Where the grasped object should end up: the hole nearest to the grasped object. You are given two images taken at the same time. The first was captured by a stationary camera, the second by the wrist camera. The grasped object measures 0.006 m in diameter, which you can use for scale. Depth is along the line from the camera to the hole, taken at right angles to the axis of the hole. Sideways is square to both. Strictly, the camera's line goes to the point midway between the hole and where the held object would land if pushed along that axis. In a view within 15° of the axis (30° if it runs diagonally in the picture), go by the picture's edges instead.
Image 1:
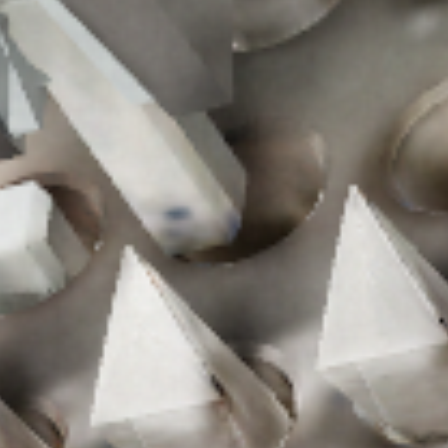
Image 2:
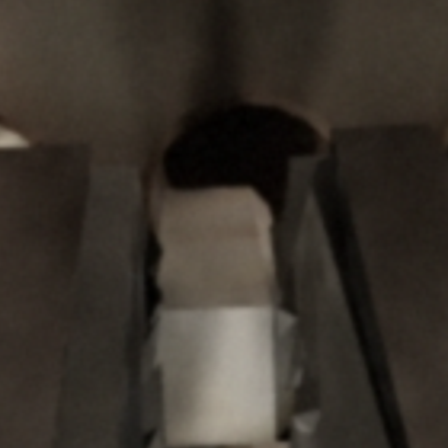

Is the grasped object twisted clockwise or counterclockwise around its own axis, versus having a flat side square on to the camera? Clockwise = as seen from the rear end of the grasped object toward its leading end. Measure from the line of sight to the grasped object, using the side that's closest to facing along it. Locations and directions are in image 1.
clockwise
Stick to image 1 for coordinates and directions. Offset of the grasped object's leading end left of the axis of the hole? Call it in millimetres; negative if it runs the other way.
2.6
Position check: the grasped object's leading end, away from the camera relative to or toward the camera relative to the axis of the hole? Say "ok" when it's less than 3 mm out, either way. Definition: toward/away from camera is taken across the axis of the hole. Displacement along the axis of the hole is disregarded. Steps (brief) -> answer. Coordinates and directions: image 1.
Leading end at [210, 214], hole at [241, 192]
Gap along the axis ≈ 0.3 mm
Pushed straight in, it lands at [212, 217]
Its miss has a component of 5.3 px toward the camera
Scale that way ≈ 9.39 px/mm
Offset = 5.3 / 9.39 = 0.6 mm
Final answer: ok
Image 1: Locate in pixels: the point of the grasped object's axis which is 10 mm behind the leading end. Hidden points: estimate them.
[147, 122]
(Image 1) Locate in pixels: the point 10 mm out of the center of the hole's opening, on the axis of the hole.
[181, 95]
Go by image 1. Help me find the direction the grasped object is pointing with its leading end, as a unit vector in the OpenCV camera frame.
[0.37, 0.60, 0.71]
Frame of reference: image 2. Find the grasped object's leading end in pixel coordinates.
[217, 238]
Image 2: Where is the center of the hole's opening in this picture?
[250, 206]
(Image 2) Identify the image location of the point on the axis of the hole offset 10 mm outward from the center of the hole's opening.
[257, 235]
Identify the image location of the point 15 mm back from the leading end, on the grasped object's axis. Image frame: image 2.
[221, 305]
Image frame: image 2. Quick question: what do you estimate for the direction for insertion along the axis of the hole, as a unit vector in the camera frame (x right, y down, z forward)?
[-0.02, -0.23, 0.97]
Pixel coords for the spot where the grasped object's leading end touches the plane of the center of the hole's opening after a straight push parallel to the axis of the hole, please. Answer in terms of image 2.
[217, 237]
